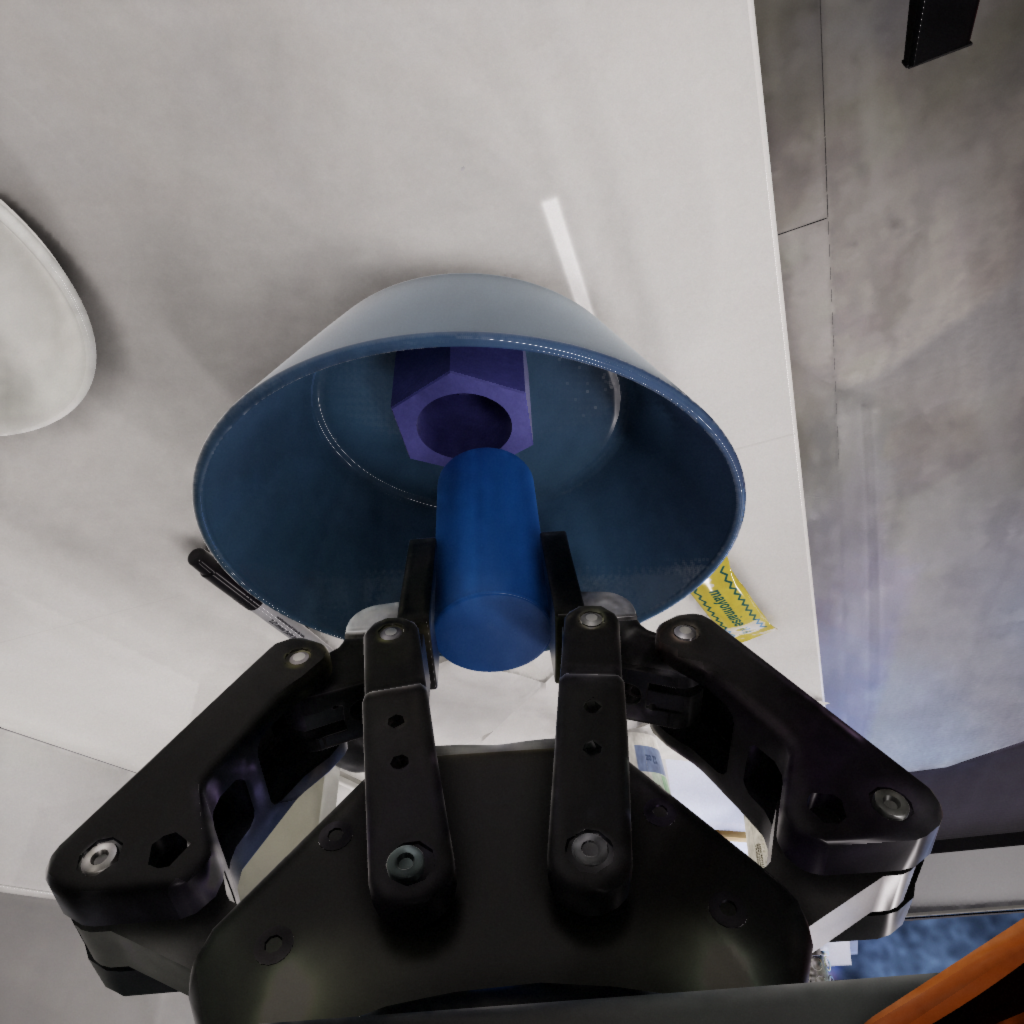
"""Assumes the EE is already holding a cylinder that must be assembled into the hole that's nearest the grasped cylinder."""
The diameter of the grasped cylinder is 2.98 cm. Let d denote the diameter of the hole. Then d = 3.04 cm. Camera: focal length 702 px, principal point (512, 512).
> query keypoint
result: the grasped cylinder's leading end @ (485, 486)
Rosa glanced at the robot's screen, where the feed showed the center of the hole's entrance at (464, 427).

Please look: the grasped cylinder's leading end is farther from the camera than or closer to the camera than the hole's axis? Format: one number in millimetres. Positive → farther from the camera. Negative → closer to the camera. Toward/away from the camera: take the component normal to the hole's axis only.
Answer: 5.4
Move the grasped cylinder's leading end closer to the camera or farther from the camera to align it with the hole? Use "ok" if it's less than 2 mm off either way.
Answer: Closer
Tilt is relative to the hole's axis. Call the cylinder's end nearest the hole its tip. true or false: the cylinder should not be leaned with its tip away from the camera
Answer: true
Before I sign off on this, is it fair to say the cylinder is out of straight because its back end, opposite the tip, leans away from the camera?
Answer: No
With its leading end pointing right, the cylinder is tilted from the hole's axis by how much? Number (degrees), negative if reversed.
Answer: -1
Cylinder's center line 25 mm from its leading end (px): (488, 540)
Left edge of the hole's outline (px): (416, 427)
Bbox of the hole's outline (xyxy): [416, 393, 511, 458]
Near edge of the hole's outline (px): (463, 393)
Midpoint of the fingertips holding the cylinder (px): (489, 565)
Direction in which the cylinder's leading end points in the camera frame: [-0.06, -0.64, 0.77]
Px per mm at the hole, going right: 3.1
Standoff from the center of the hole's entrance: 19.5 mm
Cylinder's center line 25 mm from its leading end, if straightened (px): (486, 554)
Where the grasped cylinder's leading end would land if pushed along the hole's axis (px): (485, 439)
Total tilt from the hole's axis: 14°
